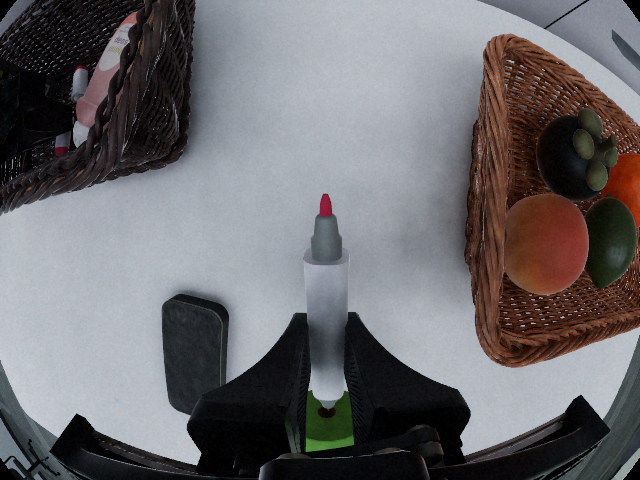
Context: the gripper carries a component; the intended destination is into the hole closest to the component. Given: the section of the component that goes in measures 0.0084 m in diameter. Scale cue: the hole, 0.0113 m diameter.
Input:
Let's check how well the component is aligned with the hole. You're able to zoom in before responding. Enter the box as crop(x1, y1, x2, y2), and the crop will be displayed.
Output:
crop(260, 350, 360, 450)
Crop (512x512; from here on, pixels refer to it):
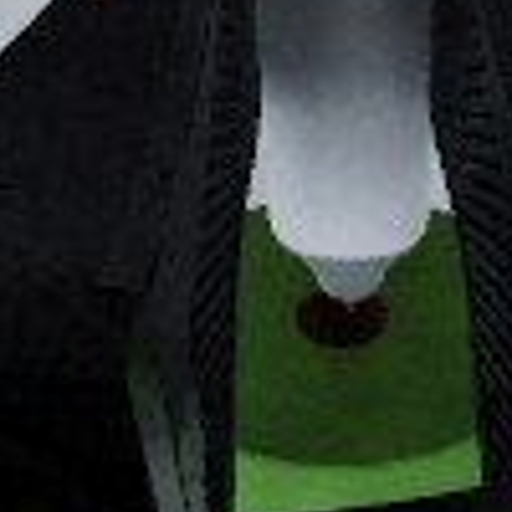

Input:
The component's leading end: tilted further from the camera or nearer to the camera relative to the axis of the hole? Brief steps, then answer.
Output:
If it were straight, the component would be seen about 47° from end-on
It's seen about 31° from end-on
Its rear end leans 47 - 31 = 16° nearer to the camera, so its leading end points further from the camera
Answer: Further

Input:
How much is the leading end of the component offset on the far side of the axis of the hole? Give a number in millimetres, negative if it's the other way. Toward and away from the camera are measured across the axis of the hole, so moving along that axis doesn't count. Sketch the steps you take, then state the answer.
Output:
Leading end at (350, 309), hole at (342, 316)
Gap along the axis ≈ 5.0 mm
Pushed straight in, it lands at (349, 339)
Its miss has a component of 22.7 px nearer to the camera
Scale that way ≈ 5.48 px/mm
Offset = 22.7 / 5.48 = 4.1 mm
Answer: -4.1

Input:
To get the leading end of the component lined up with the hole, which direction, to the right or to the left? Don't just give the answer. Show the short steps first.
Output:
Leading end at (350, 309), hole at (342, 316)
Gap along the axis ≈ 5.0 mm
Pushed straight in, it lands at (349, 339)
Its miss has a component of 7.8 px to the right
Scale that way ≈ 8.59 px/mm
Offset = 7.8 / 8.59 = 0.9 mm
Answer: Left
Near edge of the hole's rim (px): (341, 347)
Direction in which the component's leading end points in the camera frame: [0.02, 0.93, 0.38]
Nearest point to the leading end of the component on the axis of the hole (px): (342, 286)
